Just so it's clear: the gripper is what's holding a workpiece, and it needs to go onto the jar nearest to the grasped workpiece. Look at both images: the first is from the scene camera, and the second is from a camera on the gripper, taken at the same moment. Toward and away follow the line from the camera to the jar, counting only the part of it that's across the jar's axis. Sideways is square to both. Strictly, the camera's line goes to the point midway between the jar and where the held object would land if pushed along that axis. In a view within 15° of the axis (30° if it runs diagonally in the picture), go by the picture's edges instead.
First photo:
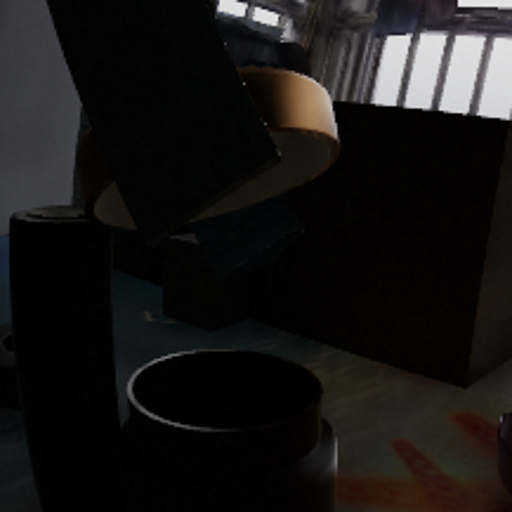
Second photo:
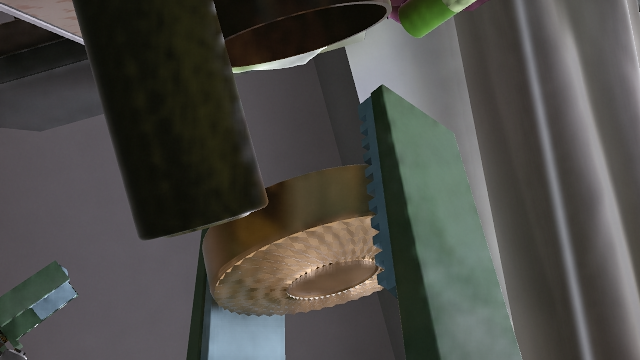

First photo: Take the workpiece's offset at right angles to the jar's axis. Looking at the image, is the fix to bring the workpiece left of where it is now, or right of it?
The fix is to bring it right.
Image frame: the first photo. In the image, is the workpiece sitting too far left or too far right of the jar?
Left
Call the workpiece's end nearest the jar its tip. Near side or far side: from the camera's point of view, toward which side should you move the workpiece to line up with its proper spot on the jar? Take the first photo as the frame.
Far side
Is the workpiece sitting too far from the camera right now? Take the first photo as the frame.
No
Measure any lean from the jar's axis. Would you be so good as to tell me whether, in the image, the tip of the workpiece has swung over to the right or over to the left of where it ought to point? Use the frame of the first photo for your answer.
It has swung 17° over to the right.
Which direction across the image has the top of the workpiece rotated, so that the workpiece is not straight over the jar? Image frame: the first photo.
Left
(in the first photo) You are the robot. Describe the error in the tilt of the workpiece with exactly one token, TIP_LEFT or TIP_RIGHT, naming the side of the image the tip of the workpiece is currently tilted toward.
TIP_RIGHT
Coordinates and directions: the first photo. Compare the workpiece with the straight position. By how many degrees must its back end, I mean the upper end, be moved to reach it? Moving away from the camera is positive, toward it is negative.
-22°
